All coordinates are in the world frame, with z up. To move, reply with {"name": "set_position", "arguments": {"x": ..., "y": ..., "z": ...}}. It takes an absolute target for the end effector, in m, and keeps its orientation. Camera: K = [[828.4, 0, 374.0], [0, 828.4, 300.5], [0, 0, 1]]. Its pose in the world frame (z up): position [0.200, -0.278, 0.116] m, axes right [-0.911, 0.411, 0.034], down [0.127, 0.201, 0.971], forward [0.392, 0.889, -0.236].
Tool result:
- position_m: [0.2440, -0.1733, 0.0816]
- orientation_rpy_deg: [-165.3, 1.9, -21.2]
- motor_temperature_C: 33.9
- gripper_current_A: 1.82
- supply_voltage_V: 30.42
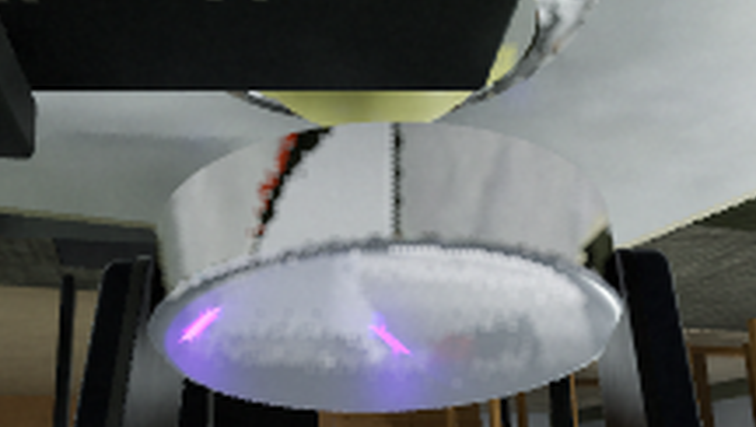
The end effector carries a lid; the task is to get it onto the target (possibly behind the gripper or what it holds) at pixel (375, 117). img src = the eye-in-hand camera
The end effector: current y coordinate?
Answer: -0.1733 m
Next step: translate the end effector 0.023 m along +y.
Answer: {"name": "set_position", "arguments": {"x": 0.2440, "y": -0.1503, "z": 0.0816}}
